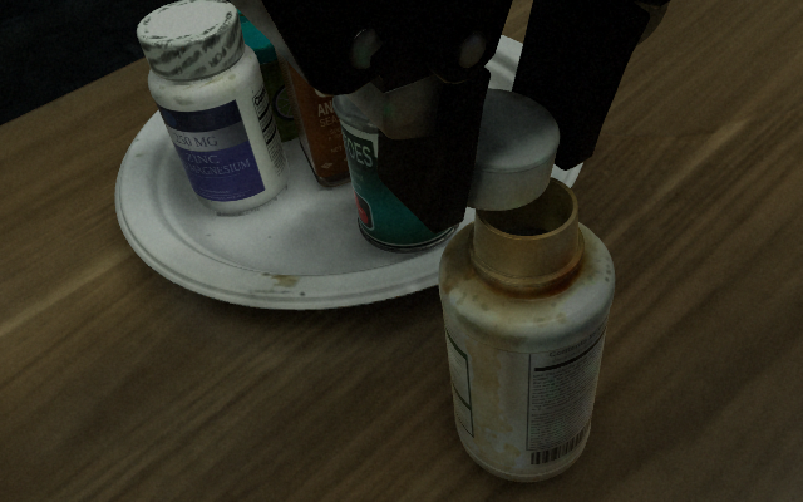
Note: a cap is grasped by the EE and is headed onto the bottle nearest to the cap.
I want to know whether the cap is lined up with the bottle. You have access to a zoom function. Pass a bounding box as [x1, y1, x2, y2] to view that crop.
[400, 50, 670, 320]
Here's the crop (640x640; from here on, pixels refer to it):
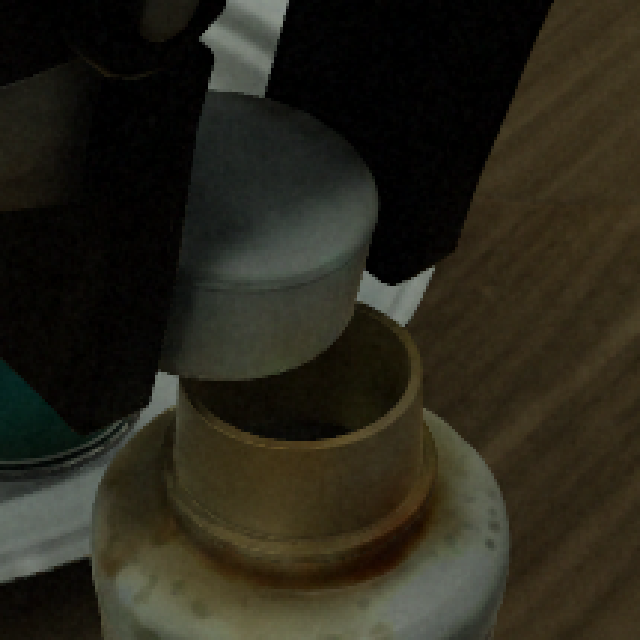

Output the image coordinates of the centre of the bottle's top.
(298, 364)

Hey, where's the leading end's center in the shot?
(203, 276)

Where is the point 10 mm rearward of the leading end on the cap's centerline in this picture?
(220, 190)

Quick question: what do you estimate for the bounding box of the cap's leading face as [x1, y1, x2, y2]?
[52, 179, 355, 386]

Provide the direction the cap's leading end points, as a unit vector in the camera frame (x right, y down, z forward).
[-0.05, 0.64, 0.77]

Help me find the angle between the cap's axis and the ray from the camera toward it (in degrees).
48

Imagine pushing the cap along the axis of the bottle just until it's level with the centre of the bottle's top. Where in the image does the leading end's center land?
(204, 339)

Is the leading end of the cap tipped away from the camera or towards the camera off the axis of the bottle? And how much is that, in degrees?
4 degrees away

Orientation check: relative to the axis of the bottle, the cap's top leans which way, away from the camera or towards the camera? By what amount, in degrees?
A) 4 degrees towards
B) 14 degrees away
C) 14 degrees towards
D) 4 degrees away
A

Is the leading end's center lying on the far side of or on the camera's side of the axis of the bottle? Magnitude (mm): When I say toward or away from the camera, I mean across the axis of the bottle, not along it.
3.8 mm to the far side

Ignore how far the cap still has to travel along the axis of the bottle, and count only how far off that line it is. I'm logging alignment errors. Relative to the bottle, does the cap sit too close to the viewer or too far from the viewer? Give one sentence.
It sits too far from the viewer.

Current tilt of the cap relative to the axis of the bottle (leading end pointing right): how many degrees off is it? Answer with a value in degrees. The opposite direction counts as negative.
-10

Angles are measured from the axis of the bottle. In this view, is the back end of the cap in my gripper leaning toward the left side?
No
